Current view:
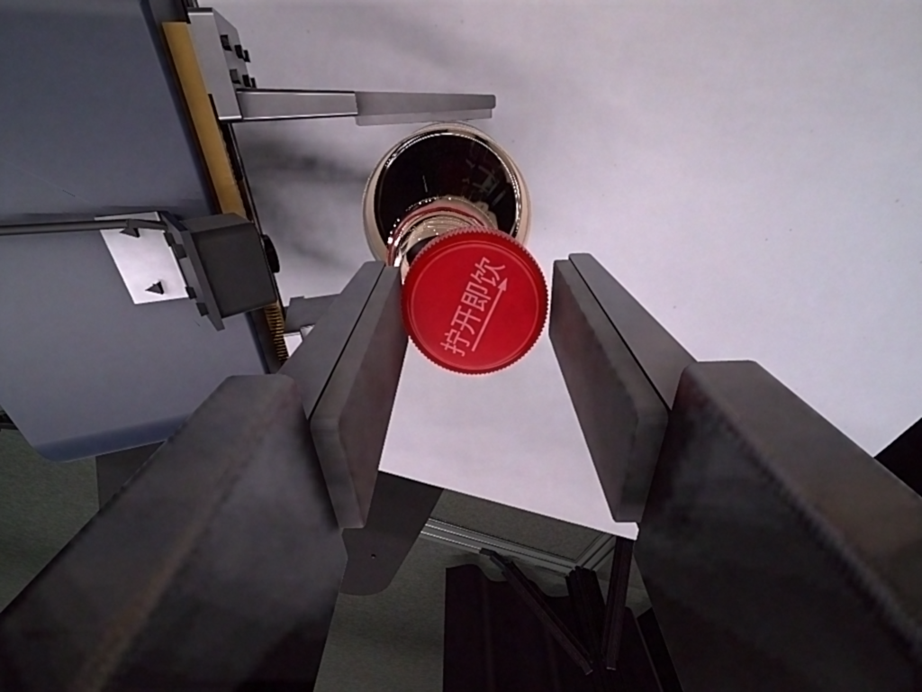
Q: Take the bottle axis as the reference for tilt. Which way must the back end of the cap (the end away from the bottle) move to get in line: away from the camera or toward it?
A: Away from the camera
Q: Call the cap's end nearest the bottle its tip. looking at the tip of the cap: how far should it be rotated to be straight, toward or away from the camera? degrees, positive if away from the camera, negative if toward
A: -10°
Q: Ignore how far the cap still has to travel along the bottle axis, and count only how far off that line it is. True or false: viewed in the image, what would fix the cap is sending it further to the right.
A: False
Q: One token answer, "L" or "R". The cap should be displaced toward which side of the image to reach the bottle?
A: L
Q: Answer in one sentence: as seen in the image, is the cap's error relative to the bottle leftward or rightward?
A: Its error is rightward.
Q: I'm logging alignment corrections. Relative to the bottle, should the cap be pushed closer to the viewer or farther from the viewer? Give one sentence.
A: It should be pushed farther from the viewer.
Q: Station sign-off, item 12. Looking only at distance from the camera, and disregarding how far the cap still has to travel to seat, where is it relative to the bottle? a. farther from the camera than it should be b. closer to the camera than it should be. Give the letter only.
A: b
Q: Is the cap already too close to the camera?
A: Yes
